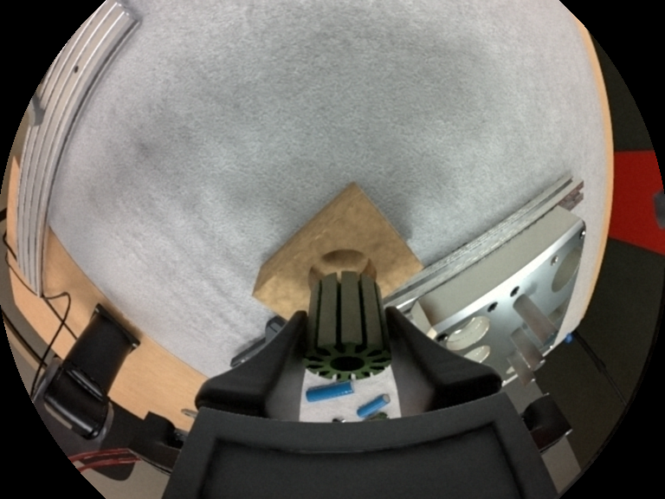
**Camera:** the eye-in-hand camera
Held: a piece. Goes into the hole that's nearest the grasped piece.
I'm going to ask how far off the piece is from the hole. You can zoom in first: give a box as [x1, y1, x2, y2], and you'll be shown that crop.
[270, 220, 460, 410]
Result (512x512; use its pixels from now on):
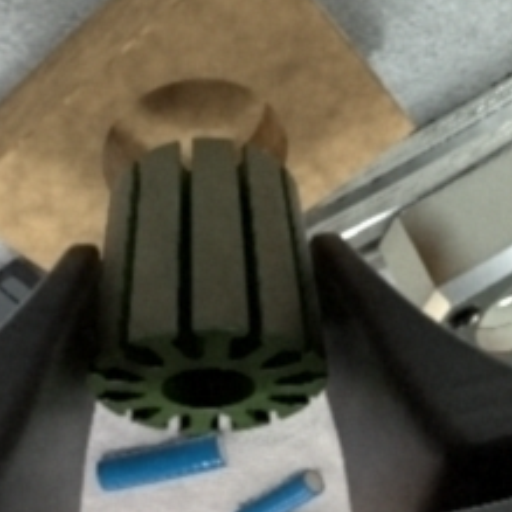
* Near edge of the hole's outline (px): (179,80)
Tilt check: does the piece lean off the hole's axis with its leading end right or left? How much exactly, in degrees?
Right, 7°
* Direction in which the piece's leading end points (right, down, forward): [0.02, -0.57, 0.82]
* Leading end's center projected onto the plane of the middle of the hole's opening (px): (193,154)
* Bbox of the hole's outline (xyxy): [101, 78, 287, 229]
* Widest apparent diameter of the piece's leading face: 190 px
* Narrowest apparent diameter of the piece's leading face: 130 px
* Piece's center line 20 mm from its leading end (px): (206,284)
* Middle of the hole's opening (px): (196,160)
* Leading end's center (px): (204,208)
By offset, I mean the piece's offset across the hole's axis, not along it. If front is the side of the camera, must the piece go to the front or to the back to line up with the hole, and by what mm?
To the back, 1.9 mm.
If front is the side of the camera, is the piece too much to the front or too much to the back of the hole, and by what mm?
Too much to the front, 1.9 mm.
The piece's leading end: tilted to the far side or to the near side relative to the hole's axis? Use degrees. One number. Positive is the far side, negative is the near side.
-5
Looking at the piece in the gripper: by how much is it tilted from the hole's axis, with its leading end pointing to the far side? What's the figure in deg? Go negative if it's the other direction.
-5
